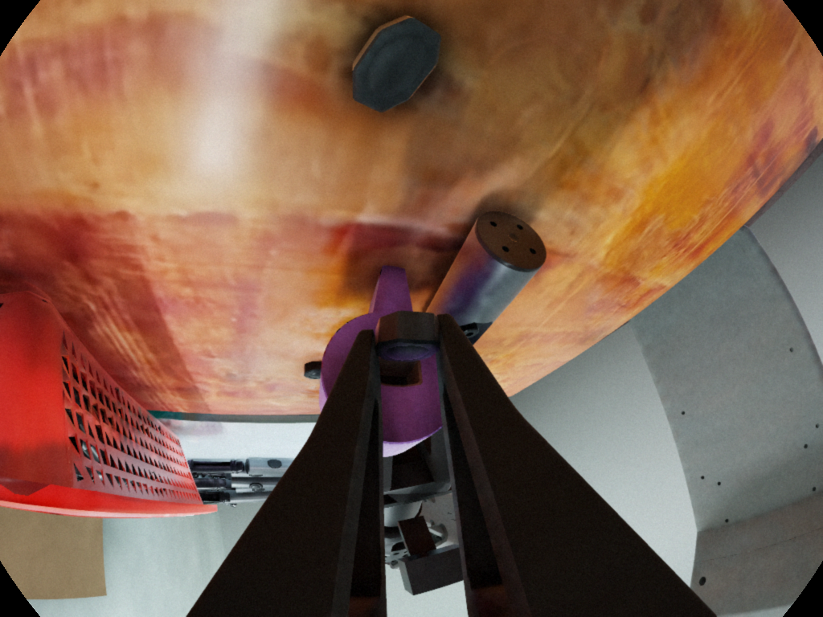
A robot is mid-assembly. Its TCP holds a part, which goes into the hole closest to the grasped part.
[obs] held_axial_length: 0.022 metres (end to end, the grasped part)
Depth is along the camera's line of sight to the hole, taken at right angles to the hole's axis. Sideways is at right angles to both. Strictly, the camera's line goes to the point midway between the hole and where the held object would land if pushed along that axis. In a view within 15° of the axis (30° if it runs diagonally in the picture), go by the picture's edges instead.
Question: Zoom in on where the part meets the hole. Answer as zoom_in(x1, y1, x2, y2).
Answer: zoom_in(300, 240, 480, 420)
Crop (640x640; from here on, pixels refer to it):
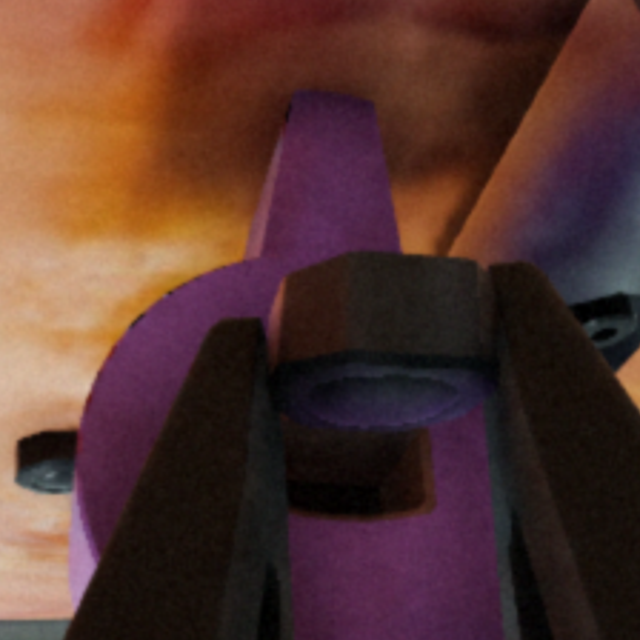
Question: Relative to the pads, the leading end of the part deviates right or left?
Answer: Left
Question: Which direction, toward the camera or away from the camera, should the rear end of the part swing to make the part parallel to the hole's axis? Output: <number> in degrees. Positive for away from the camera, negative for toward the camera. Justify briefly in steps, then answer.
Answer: If it were straight, the part would be seen about 30° from end-on
It's seen about 15° from end-on
Its rear end leans 30 - 15 = 15° toward the camera, so its leading end points away from the camera
Final answer: +15
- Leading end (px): x=352, y=389
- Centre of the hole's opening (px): x=336, y=469
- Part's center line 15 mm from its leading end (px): x=391, y=339
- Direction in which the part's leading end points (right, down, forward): [-0.20, 0.33, 0.92]
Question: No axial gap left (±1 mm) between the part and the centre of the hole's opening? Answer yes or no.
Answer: No
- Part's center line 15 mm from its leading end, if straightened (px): x=408, y=287
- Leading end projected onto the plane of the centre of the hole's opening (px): x=312, y=461
